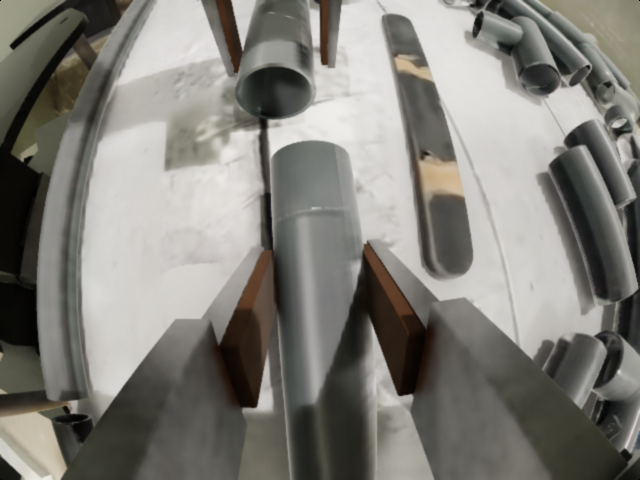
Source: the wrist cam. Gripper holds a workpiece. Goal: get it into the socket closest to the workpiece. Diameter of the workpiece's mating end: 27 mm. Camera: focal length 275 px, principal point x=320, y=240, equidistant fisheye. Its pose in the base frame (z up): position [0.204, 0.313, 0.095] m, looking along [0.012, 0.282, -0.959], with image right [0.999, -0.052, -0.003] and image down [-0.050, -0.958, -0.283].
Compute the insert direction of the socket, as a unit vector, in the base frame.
[-0.01, 1.00, 0.02]
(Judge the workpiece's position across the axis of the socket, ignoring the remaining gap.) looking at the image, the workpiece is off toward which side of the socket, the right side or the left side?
the right side
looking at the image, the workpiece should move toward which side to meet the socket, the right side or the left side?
the left side
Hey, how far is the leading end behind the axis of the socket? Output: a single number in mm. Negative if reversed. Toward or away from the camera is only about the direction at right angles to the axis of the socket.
-1.2
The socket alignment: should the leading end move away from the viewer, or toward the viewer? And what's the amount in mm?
away, 1.2 mm
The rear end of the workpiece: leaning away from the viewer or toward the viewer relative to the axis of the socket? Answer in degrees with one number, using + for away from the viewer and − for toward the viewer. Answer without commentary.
1
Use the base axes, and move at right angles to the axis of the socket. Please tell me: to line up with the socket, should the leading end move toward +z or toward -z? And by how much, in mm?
-z, 0.1 mm
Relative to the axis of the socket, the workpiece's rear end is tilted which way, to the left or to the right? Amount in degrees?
right, 1 deg
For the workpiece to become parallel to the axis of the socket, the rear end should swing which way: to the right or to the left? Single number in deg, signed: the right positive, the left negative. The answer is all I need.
-1
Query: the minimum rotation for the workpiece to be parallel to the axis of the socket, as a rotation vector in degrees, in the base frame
[-1, 0, -1]
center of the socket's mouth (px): x=275, y=93
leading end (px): x=310, y=163
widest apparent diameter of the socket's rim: 72 px
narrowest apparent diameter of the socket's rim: 50 px
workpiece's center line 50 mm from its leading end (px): x=320, y=318
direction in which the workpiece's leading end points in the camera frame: [-0.07, -0.97, 0.25]
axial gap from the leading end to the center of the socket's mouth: 35.3 mm
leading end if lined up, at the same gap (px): x=273, y=165
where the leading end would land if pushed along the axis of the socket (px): x=306, y=90
